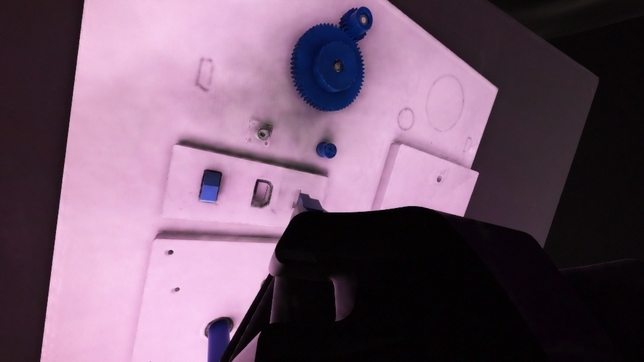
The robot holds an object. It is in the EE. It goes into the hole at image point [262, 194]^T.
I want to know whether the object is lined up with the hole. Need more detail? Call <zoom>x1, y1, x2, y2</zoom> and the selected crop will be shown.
<zoom>240, 140, 350, 250</zoom>
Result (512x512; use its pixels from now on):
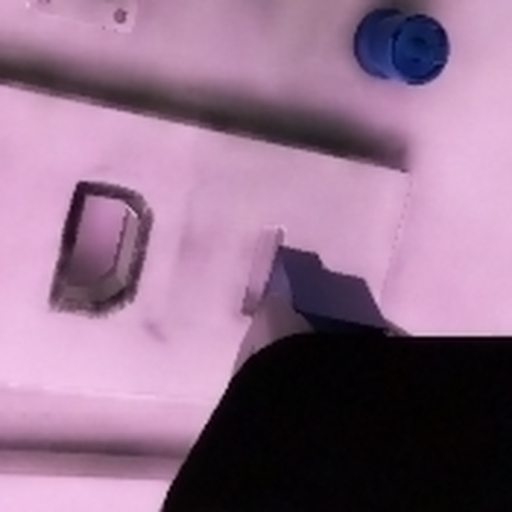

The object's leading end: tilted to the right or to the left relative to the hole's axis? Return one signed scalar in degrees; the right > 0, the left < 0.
+14

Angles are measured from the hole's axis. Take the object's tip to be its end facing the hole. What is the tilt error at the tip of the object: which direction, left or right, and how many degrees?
Right, 14°

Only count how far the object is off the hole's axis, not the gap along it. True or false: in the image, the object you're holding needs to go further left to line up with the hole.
True

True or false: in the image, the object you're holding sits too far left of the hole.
False
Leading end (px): [291, 305]
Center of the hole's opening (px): [104, 251]
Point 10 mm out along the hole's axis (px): [116, 268]
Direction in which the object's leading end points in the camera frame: [-0.21, -0.31, 0.93]
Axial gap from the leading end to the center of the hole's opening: 35.4 mm
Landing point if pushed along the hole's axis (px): [220, 240]
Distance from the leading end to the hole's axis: 20.2 mm
